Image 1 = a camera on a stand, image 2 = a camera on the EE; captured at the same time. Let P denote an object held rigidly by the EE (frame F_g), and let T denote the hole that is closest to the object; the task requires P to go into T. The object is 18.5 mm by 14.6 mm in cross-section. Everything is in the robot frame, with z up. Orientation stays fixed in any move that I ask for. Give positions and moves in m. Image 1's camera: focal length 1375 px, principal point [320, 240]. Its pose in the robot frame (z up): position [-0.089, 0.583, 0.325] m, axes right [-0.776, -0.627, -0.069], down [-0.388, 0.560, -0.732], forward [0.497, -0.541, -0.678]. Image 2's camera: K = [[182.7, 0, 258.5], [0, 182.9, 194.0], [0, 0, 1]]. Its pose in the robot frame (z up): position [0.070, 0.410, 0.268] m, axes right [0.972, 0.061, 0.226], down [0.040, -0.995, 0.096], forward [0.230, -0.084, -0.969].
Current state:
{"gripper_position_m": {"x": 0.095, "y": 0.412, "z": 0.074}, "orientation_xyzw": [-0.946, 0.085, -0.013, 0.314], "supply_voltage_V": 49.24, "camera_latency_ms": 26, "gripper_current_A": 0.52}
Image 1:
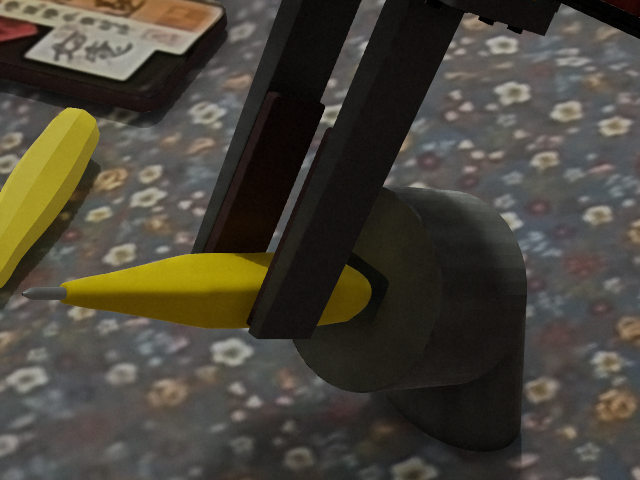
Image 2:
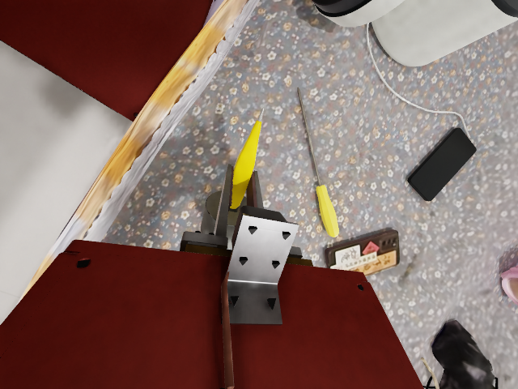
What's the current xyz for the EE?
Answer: {"x": 0.095, "y": 0.412, "z": 0.074}
